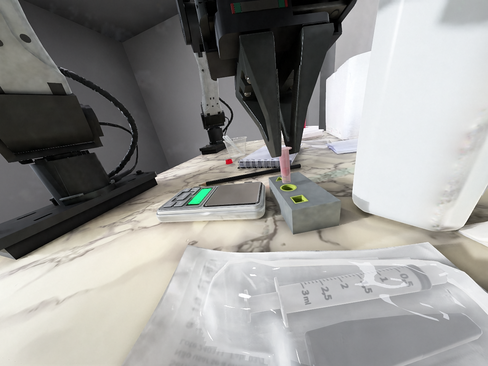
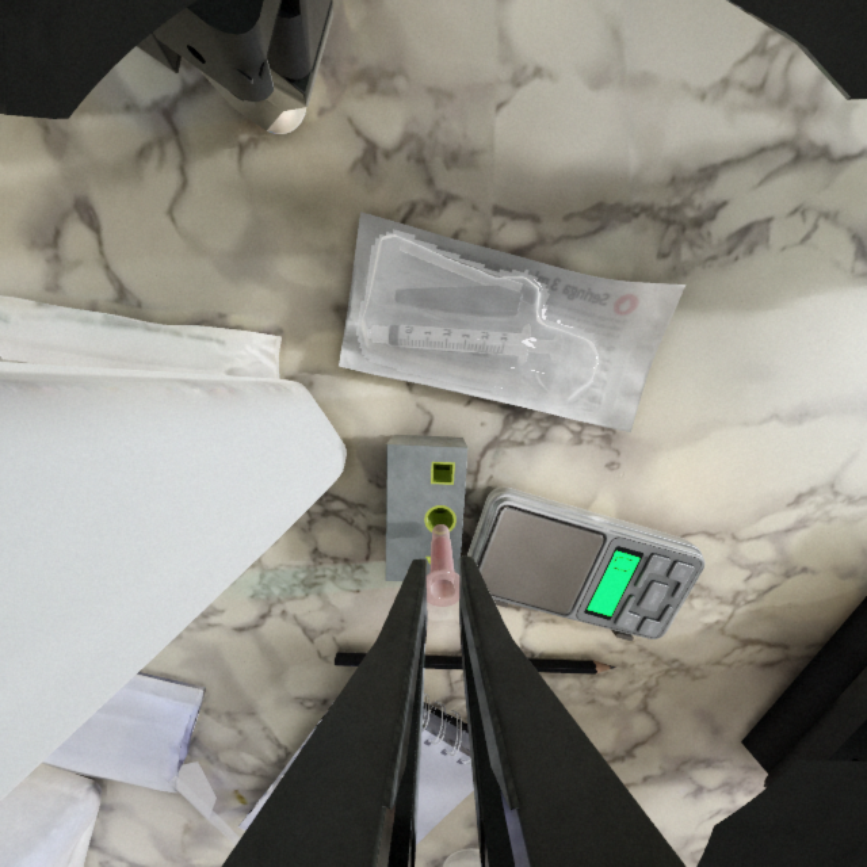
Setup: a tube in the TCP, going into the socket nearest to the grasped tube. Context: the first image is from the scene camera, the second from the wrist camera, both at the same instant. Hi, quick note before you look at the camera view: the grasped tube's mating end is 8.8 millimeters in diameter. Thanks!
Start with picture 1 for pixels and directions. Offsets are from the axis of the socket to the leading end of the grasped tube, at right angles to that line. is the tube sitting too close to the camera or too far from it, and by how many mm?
too far from the camera, 3.1 mm
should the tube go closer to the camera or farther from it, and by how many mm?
closer to the camera, 3.1 mm
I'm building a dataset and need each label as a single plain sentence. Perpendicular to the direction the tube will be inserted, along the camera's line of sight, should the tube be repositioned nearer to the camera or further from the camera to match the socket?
It should be repositioned nearer to the camera.
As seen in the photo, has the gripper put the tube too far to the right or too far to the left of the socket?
It has put it too far to the left.
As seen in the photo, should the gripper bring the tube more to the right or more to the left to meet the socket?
It should bring it more to the right.
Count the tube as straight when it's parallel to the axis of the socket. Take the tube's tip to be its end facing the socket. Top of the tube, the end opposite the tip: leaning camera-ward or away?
Away
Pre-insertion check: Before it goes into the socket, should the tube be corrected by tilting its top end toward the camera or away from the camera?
Its top end should be tilted 4° toward the camera.
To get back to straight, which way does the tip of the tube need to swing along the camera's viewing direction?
Away from the camera
